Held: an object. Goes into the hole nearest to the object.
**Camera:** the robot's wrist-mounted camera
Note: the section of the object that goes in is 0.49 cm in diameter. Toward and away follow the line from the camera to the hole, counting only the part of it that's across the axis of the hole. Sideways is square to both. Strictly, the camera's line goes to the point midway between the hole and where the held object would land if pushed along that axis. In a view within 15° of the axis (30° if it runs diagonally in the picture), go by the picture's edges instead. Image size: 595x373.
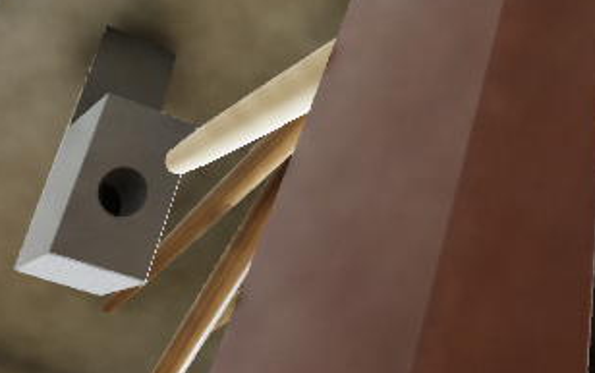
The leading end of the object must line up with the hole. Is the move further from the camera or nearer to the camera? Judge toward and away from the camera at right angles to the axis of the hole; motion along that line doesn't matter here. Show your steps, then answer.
Leading end at (176, 162), hole at (123, 191)
Gap along the axis ≈ 20.7 mm
Pushed straight in, it lands at (140, 181)
Its miss has a component of 19.8 px further from the camera
Scale that way ≈ 6.26 px/mm
Offset = 19.8 / 6.26 = 3.2 mm
=> Nearer
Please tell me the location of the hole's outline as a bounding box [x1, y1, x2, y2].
[98, 167, 147, 216]
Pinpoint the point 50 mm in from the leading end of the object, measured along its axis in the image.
(295, 91)
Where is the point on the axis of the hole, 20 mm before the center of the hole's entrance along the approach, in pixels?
(156, 173)
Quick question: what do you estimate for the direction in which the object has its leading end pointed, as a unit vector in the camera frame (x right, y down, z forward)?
[-0.47, 0.33, 0.82]
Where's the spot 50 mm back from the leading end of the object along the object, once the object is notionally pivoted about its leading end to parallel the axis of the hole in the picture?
(303, 92)
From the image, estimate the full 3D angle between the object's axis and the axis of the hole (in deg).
1°
